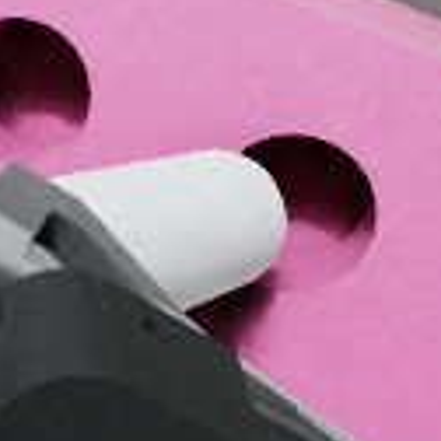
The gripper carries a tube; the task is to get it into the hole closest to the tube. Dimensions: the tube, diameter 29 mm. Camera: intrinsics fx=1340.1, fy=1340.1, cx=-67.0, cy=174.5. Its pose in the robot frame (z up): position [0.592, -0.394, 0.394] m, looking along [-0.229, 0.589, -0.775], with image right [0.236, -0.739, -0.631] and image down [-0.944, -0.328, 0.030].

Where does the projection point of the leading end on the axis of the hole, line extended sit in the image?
(290,223)
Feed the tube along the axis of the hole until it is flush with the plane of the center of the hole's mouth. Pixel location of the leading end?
(221,209)
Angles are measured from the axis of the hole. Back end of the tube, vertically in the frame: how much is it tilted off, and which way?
3.4°, up
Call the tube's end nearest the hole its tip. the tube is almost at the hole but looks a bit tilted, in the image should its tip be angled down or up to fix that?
its tip should be angled up.
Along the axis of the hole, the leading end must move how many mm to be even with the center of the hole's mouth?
Unclear when looking along the axis: probably 0 to 29 mm. A side view would settle it.
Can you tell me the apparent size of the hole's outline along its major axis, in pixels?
166
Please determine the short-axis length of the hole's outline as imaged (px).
156
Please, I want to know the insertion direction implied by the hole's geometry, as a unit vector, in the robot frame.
[0.00, 0.40, -0.92]
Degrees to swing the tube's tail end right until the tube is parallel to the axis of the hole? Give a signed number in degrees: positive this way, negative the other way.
16.4
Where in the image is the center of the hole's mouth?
(292,213)
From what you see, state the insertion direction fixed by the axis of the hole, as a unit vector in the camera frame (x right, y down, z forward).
[0.28, -0.16, 0.95]
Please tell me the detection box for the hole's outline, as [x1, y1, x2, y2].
[211, 134, 376, 291]
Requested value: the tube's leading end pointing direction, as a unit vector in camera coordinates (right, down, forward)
[0.54, -0.08, 0.84]
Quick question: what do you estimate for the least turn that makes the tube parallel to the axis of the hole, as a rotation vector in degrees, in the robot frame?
[17, 1, 0]
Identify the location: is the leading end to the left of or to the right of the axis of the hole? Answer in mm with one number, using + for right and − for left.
-15
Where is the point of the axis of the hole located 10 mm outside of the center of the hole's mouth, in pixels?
(291,222)
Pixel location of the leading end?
(217,219)
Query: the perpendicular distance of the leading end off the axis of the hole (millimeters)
15
